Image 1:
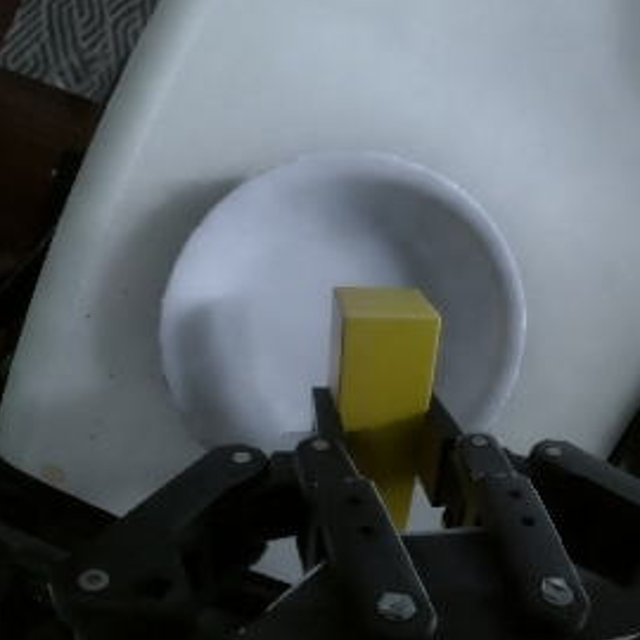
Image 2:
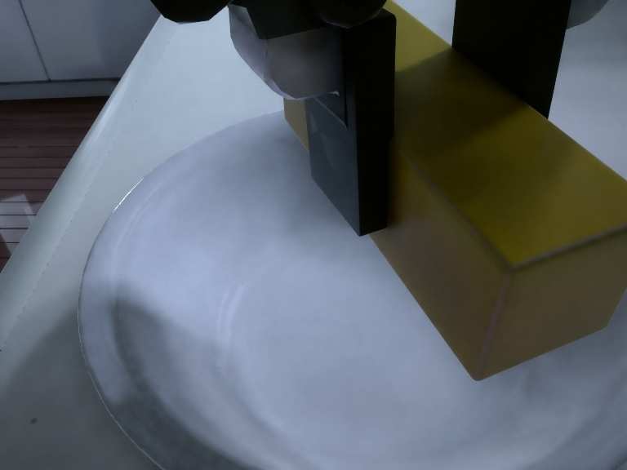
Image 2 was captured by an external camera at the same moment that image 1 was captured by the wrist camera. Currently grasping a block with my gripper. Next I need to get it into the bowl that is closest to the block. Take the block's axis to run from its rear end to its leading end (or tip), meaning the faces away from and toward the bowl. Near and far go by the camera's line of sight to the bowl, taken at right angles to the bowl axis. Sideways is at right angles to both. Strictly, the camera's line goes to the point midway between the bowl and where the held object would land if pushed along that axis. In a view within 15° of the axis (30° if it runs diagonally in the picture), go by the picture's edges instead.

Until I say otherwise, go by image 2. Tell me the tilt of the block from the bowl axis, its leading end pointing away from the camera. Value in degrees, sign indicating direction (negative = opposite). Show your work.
If it were straight, the block would be seen about 51° from end-on
It's seen about 49° from end-on
Its rear end leans 51 - 49 = 2° closer to the camera, so its leading end points farther from the camera
Answer: +2

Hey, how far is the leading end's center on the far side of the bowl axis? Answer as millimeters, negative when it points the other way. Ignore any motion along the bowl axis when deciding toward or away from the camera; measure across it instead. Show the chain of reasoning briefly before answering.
Image 2: leading end at (415, 204), bowl at (370, 240)
Image 1: leading end at (365, 404), bowl at (350, 347)
Let g be the gap along the axis, d the offset away from image 2's camera, and s the offset to the right in image 2
s ≈ 9.4 mm
In image 2 it looks 7.5 mm out along the axis: 0.74 g + 0.67 d - 0.03 s = 7.5
In image 1 it looks 19.5 mm out along the axis: 0.37 g - 0.53 d + 0.76 s = 19.5
Solving: g = 19.4 mm, d = -9.8 mm
Answer: -9.8

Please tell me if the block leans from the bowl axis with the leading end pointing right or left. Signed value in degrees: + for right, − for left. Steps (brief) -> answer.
Leading end at (415, 204)
20 mm back along its center line: (426, 122)
If it were straight, that would be at (423, 120)
The difference has a component of 3.5 px right
At about 5.54 px/mm, that's 3.5 / 5.54 = 0.6 mm
Its rear end leans asin(0.6 / 20) = 2° that way, so its leading end points left
Answer: -2

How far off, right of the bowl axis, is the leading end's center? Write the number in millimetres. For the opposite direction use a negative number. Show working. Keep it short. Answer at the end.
Leading end at (415, 204), bowl at (370, 240)
Gap along the axis ≈ 19.5 mm
Pushed straight in, it lands at (409, 271)
Its miss has a component of 40.3 px right
Scale that way ≈ 4.29 px/mm
Offset = 40.3 / 4.29 = 9.4 mm
Answer: +9.4
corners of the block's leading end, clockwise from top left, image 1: (331, 285), (416, 287), (389, 498), (319, 500)
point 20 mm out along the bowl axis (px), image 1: (359, 368)
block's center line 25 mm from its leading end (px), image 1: (379, 445)
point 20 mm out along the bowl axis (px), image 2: (372, 172)
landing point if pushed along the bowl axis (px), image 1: (356, 381)

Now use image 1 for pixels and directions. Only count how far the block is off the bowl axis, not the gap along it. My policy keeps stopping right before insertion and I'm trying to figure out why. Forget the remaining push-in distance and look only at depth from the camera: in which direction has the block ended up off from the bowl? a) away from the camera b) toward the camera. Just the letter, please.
a
